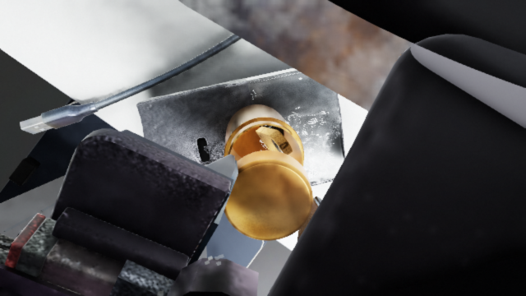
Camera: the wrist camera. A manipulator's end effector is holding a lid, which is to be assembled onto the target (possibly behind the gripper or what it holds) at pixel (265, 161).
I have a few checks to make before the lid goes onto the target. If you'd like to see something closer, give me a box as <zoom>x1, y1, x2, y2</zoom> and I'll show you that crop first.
<zoom>160, 90, 340, 270</zoom>
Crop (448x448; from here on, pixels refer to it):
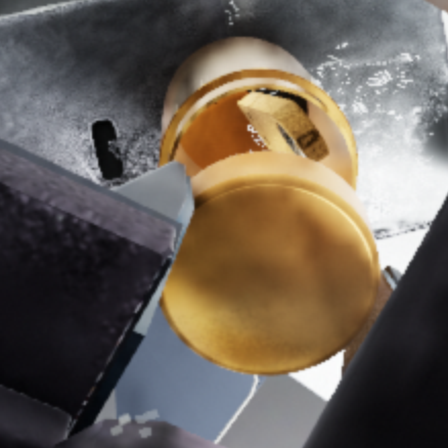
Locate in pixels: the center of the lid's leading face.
[266, 250]
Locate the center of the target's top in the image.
[262, 178]
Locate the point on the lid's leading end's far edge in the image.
[295, 338]
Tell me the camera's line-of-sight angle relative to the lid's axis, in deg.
26.9
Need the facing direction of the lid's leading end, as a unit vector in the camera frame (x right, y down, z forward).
[0.00, -0.36, 0.93]
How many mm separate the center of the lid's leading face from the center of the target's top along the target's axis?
Unclear when looking along the axis: probably 2 to 19 mm. A look from the side would help.
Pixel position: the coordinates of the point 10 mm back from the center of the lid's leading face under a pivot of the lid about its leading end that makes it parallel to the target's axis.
[272, 270]
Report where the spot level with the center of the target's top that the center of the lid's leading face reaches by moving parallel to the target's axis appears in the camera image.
[263, 239]
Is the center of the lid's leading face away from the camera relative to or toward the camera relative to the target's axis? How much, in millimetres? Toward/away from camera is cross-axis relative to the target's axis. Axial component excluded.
9.7 mm away
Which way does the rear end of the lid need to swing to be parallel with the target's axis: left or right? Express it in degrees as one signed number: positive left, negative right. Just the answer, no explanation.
-6.5
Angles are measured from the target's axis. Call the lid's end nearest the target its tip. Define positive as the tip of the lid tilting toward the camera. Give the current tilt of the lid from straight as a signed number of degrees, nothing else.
8.0
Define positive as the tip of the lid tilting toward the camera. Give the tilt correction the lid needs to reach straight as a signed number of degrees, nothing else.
-8.0
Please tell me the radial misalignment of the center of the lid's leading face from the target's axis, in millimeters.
10.0
